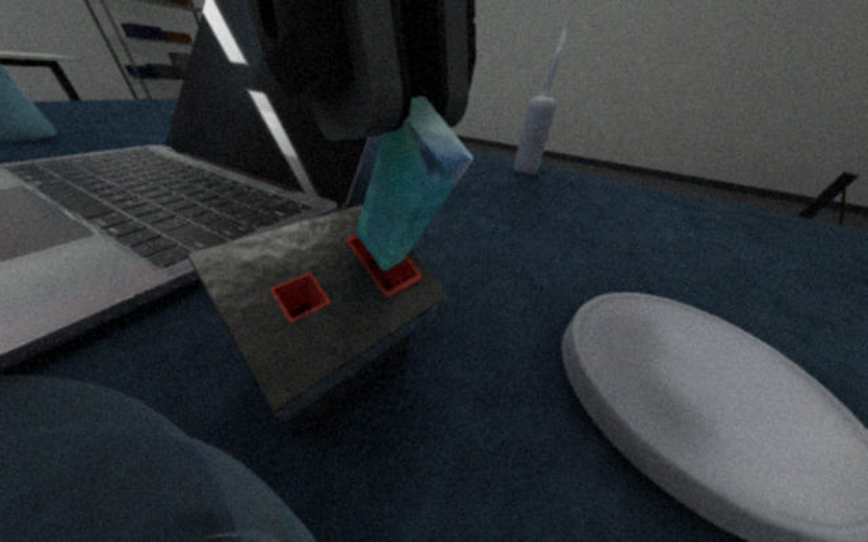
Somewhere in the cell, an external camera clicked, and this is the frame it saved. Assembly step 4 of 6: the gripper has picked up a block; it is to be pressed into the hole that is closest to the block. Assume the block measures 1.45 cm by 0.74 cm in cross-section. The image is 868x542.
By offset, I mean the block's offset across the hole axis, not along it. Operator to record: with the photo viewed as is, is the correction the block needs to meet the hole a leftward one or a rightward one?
Rightward
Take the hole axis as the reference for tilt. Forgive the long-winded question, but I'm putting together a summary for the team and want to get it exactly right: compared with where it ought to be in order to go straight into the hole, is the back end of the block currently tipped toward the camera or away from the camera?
Toward
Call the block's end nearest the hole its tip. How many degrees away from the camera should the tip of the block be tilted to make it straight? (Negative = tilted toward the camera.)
-6°
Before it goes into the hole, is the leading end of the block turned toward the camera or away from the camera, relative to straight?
away
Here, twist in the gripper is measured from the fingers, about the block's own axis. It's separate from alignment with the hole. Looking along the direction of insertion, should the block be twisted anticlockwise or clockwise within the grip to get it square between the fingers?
clockwise
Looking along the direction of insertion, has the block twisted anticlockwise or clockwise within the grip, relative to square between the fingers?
anticlockwise
